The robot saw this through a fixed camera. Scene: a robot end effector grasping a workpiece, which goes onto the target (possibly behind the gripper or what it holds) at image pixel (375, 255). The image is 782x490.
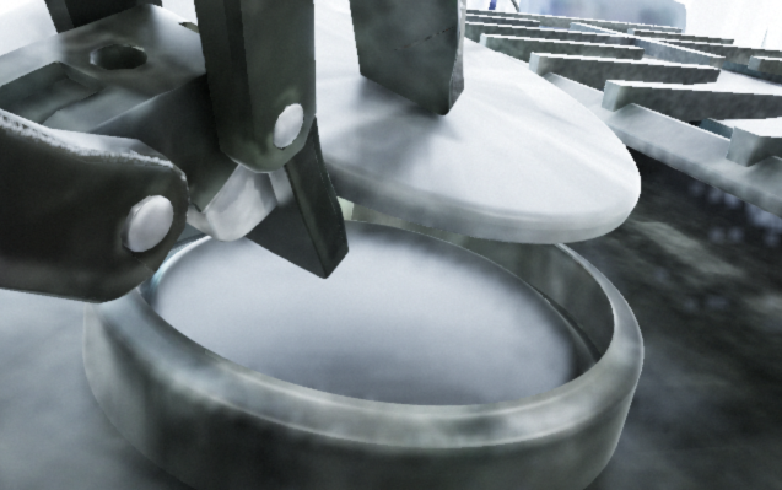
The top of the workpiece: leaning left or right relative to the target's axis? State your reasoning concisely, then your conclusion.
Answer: Bottom at (400, 97)
10 mm back along its center line: (416, 55)
If it were straight, that would be at (408, 51)
The difference has a component of 7.8 px right
At about 4.55 px/mm, that's 7.8 / 4.55 = 1.7 mm
Its top leans asin(1.7 / 10) = 10° that way, so its bottom points left
So: right

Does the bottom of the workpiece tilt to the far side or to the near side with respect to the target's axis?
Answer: far side

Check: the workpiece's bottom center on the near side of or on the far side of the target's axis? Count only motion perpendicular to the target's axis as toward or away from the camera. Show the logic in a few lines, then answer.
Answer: Bottom at (400, 97), target at (375, 255)
Gap along the axis ≈ 34.7 mm
Pushed straight on, it lands at (376, 236)
Its miss has a component of 18.9 px to the far side
Scale that way ≈ 1.66 px/mm
Offset = 18.9 / 1.66 = 11.4 mm
So: far side

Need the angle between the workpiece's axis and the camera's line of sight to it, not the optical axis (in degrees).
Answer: 72

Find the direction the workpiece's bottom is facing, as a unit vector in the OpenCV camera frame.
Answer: [-0.32, 0.79, 0.52]

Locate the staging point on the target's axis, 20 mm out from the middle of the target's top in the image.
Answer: (390, 173)

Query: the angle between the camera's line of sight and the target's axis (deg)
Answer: 66
